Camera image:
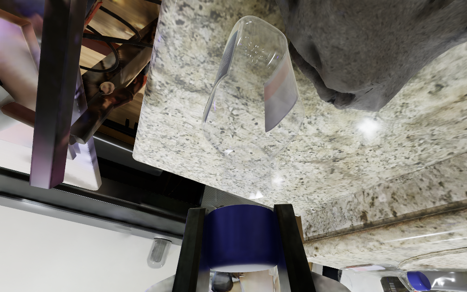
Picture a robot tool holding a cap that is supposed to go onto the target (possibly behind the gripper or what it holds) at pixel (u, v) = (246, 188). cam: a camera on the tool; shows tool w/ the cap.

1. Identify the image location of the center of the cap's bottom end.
(240, 217)
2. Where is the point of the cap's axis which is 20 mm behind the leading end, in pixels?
(243, 268)
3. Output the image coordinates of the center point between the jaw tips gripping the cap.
(240, 216)
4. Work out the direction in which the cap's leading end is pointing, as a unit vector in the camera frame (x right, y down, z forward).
[-0.03, -0.76, 0.65]
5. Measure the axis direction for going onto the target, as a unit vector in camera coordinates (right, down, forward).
[0.10, -0.75, 0.65]
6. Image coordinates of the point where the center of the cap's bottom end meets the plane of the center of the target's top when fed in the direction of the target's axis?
(242, 190)
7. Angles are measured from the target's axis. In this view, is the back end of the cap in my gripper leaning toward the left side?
No
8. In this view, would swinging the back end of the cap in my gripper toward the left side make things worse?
No
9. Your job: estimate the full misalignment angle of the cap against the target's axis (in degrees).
8°
